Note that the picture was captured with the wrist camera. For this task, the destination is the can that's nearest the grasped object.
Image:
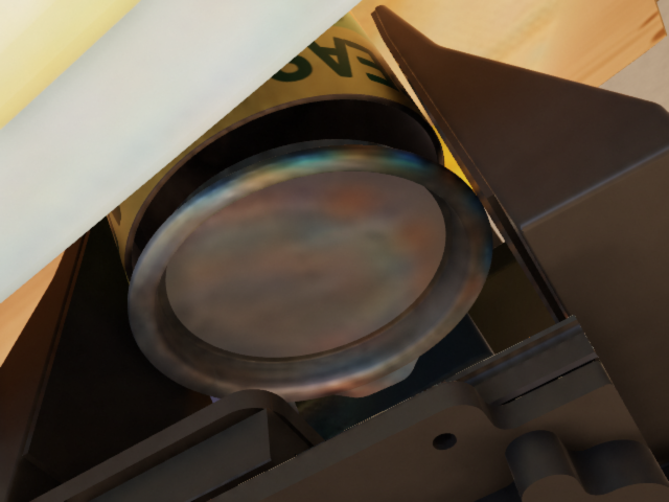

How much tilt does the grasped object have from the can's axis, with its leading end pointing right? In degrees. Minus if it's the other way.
+7

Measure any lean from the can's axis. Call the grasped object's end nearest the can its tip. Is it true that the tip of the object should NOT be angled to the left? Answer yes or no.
no

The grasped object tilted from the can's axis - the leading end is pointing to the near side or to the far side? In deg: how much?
8 deg to the far side

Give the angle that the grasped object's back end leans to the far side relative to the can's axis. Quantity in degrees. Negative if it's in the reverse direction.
-8

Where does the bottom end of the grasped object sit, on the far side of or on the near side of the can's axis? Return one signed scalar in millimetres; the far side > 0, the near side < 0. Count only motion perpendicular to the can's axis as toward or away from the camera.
+2

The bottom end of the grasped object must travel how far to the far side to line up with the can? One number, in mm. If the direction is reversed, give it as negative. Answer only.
-2

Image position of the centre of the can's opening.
(294, 228)

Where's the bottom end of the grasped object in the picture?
(308, 262)

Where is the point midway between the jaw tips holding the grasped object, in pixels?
(251, 120)

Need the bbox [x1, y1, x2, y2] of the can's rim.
[132, 101, 439, 328]

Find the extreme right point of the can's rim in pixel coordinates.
(438, 157)

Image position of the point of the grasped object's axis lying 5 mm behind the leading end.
(313, 281)

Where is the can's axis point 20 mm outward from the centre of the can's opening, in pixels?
(334, 309)

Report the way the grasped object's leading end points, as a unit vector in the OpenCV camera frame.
[-0.24, -0.71, 0.67]

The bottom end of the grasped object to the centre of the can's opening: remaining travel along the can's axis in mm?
7 mm

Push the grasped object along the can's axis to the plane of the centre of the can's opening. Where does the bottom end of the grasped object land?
(294, 234)

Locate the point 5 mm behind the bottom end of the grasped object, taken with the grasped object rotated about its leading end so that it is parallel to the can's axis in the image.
(318, 282)
